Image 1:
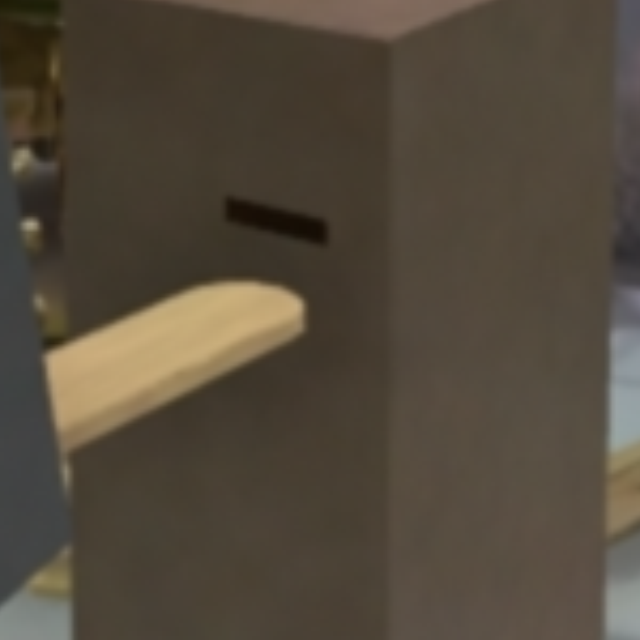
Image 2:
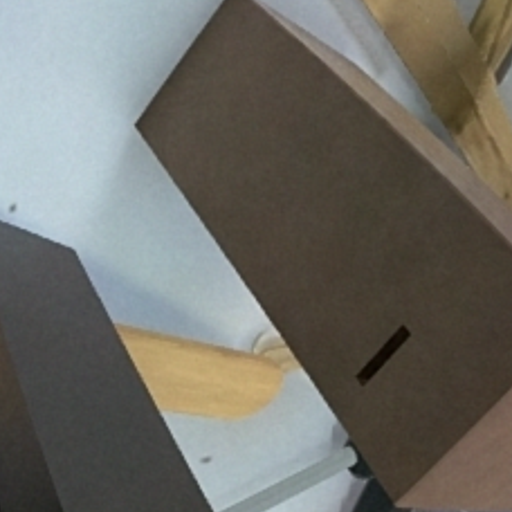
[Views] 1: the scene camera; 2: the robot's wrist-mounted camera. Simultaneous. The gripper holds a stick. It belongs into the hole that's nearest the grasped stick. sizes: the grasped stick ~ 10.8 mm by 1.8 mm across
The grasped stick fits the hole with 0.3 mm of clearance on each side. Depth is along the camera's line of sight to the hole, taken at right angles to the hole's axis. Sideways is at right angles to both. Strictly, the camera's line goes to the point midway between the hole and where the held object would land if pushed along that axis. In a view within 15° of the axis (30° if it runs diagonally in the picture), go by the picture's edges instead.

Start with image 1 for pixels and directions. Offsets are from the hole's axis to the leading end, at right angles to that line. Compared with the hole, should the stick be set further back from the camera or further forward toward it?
Further back
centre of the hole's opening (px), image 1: (275, 220)
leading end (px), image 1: (276, 295)
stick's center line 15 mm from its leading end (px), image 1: (168, 346)
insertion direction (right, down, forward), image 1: [0.63, -0.12, 0.77]
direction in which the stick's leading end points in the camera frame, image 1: [0.63, -0.09, 0.77]
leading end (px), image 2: (272, 393)
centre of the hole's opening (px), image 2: (382, 355)
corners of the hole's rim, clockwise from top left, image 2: (402, 323), (411, 334), (362, 387), (354, 376)
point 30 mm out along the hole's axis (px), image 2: (251, 316)
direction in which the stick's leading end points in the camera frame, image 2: [0.69, 0.16, 0.70]
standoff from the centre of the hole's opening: 15.8 mm
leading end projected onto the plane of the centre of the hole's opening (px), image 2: (338, 407)
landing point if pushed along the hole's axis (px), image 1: (377, 242)
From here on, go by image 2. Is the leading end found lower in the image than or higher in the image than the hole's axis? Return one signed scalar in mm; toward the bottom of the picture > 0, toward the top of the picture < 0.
9.3
